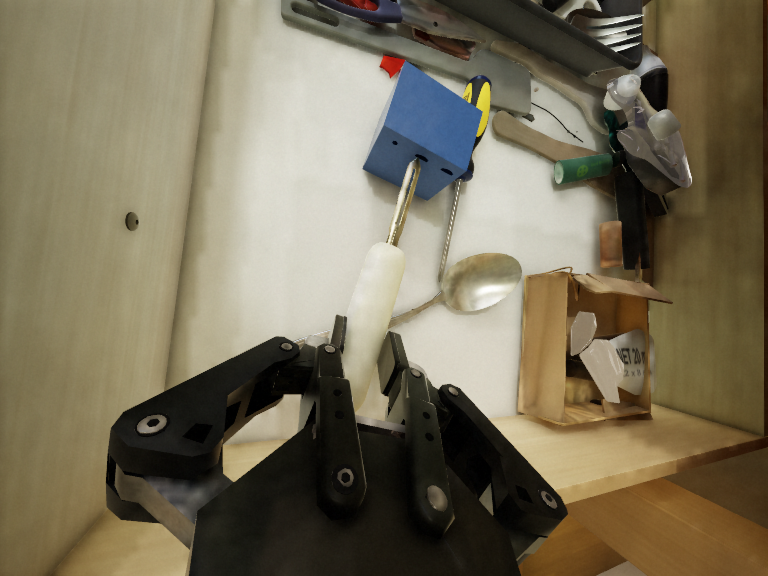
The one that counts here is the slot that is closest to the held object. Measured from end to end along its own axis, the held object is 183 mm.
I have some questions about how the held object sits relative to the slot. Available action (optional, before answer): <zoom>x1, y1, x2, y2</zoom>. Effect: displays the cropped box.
<zoom>380, 110, 480, 210</zoom>
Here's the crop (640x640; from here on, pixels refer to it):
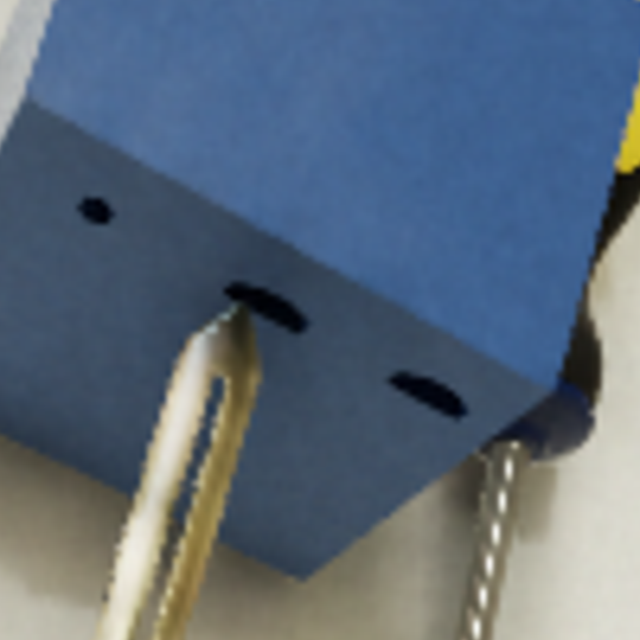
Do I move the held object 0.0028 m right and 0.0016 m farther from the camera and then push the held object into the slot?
Yes. It's already straight, so go ahead.
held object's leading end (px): [243, 303]
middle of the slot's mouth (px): [269, 305]
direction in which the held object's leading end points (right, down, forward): [0.30, -0.95, 0.13]
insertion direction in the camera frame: [0.29, -0.95, 0.14]
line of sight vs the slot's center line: 54°
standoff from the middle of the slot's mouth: 0.0019 m
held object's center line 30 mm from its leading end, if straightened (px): [170, 542]
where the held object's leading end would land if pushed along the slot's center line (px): [248, 289]
